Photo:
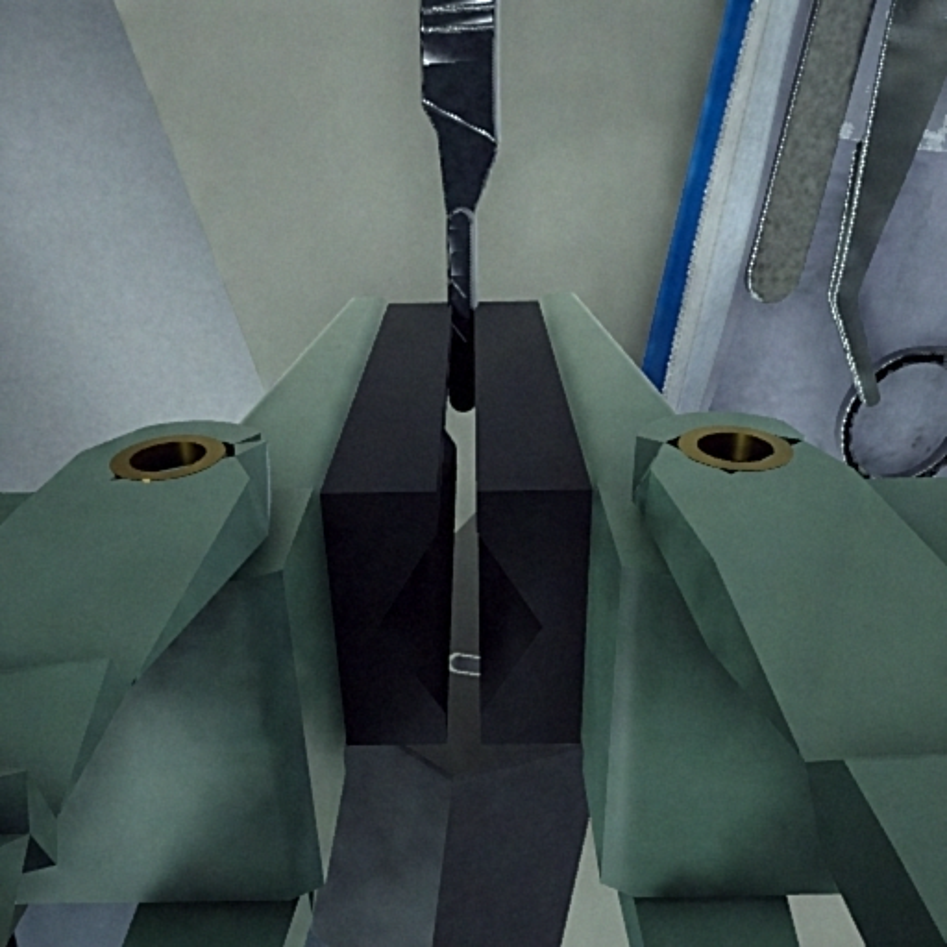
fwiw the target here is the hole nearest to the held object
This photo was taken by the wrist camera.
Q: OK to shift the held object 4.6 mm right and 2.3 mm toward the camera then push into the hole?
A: No. Tilt the held object's rear end 7 deg right and 15 deg toward the camera, pivoting on its leading end. Then make that move, and slide it straight in.

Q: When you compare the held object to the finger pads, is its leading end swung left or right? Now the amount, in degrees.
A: 0 deg
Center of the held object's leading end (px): x=463, y=412
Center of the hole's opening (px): x=471, y=664
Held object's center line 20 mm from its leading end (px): x=461, y=236
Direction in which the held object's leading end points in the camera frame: [0.01, 0.98, 0.18]
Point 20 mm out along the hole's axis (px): x=488, y=532
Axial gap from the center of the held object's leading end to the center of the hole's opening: 34.4 mm
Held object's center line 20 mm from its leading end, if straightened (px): x=482, y=238
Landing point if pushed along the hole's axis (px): x=438, y=650
